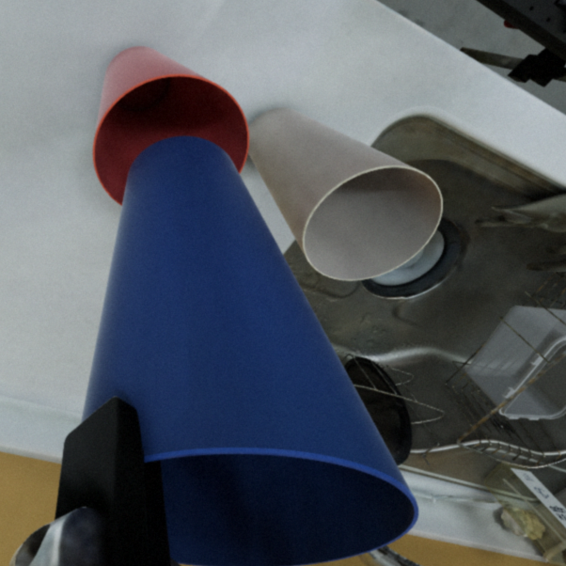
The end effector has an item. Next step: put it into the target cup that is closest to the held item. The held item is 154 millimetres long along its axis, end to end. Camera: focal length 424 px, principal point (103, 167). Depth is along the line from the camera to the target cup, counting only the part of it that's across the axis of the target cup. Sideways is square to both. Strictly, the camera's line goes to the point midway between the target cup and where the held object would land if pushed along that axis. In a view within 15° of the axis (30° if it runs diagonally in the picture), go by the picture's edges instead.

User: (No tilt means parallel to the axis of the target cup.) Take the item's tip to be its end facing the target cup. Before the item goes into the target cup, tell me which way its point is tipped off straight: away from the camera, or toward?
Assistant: Toward

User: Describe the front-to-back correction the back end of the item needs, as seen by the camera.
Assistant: Leaning toward the camera

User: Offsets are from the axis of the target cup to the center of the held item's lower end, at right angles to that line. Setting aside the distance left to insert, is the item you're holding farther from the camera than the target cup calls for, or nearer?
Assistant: Farther

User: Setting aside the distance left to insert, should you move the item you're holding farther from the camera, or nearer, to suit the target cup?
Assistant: Nearer

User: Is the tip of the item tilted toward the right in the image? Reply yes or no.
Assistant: yes

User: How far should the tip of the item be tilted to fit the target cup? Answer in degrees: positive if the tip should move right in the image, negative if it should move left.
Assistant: -9°
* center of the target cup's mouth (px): (171, 151)
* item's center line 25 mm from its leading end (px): (184, 208)
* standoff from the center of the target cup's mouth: 11.9 mm
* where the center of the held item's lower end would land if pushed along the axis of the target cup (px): (176, 169)
